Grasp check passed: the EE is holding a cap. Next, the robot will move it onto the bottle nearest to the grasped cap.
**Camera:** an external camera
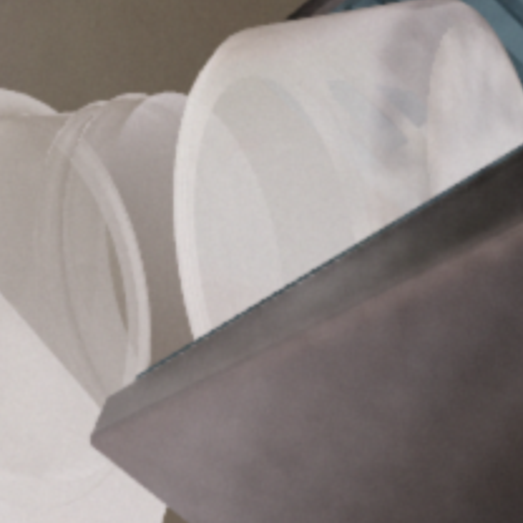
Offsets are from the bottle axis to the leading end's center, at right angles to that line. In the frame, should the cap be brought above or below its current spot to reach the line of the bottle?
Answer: Above
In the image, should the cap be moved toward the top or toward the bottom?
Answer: Top
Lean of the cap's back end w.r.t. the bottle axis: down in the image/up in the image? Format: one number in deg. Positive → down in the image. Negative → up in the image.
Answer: 1
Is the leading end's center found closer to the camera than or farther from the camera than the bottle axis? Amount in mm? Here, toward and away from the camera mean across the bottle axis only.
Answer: farther, 4 mm
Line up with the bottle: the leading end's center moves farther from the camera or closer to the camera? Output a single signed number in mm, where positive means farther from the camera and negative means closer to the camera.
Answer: -4
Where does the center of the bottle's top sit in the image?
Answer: (175, 267)
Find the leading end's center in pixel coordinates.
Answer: (286, 258)
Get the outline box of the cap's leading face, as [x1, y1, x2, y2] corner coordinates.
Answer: [167, 32, 377, 492]
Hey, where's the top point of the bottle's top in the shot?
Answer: (142, 90)
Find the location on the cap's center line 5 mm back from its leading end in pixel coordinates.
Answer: (337, 250)
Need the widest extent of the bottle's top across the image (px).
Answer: 359 px
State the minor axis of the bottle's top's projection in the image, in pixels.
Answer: 181 px
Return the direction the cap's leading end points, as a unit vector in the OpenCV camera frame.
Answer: [-0.84, 0.15, 0.52]
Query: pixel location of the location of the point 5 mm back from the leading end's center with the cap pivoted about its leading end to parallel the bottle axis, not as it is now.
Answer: (336, 249)
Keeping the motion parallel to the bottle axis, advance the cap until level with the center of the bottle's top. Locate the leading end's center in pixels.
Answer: (196, 275)
